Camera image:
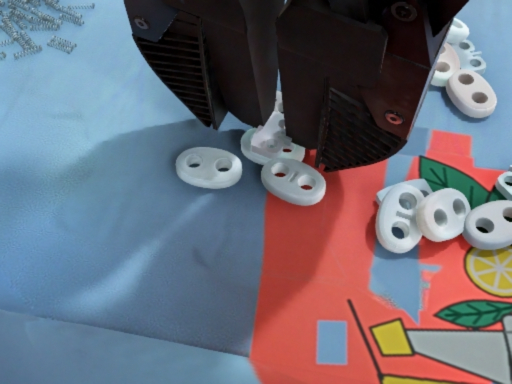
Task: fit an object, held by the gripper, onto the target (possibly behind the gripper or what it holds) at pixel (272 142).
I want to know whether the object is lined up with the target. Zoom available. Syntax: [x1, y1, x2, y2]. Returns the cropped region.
[210, 100, 340, 230]
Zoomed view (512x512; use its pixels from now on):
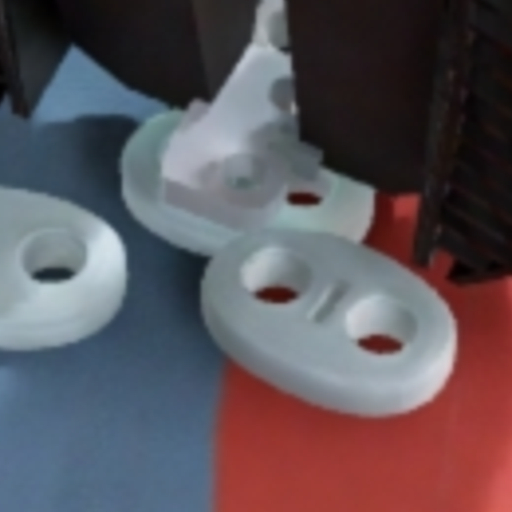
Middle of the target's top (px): [247, 167]
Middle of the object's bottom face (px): [252, 152]
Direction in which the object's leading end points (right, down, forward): [-0.08, 0.60, 0.79]
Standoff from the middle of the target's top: 2 mm
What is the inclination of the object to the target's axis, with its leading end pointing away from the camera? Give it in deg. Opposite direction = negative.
0
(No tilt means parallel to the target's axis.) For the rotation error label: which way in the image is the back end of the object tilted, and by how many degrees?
Right, 5°
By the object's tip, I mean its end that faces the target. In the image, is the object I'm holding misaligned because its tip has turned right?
No
